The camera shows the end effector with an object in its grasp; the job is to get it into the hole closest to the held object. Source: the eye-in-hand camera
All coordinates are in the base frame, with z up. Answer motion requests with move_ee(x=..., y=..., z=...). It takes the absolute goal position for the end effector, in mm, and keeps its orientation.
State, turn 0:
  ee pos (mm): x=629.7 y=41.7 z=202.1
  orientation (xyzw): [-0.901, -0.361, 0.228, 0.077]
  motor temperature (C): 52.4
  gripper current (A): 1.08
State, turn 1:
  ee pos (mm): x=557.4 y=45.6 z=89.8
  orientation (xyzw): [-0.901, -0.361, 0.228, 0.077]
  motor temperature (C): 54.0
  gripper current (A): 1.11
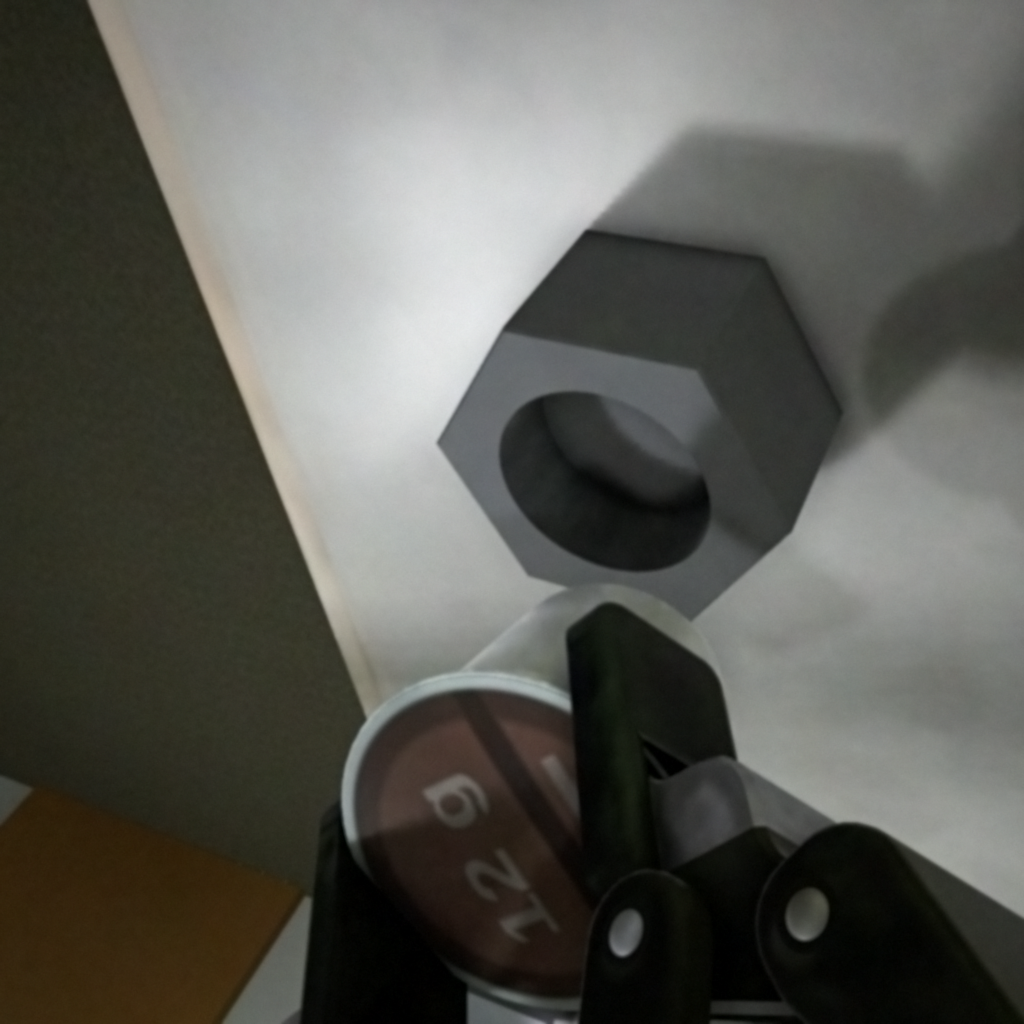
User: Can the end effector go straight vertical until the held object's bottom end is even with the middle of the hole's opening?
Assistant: move_ee(x=557.4, y=45.6, z=60.5)
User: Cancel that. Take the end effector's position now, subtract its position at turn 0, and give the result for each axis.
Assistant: x=-72.3 y=3.9 z=-112.3
